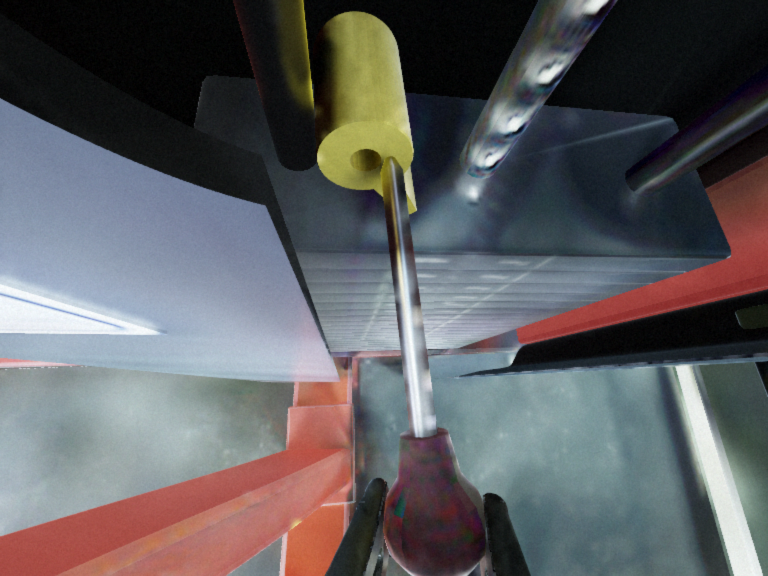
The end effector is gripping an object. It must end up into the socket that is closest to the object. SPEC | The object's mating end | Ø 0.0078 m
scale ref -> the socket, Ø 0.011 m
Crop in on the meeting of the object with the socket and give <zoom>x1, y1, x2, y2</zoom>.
<zoom>340, 110, 460, 230</zoom>
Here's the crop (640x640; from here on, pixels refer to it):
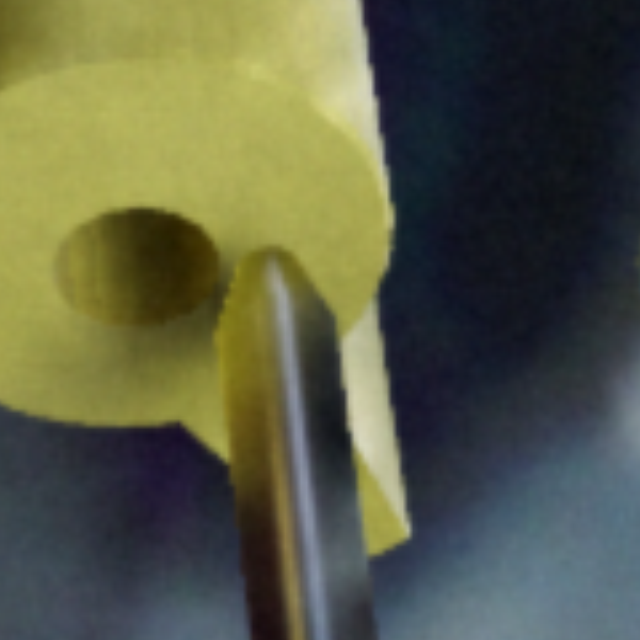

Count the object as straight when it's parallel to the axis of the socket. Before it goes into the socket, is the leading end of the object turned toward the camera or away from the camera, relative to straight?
toward

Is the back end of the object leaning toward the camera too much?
No

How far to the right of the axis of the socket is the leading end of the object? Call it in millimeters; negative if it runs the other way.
+9

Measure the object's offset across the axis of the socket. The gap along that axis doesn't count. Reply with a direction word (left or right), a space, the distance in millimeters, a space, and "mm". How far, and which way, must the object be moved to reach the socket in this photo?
left 9 mm
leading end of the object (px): [267, 266]
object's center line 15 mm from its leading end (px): [293, 473]
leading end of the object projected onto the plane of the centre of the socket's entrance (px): [266, 251]

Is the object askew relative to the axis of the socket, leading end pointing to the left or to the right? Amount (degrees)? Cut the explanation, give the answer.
0 degrees
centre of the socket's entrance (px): [136, 270]
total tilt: 5 degrees
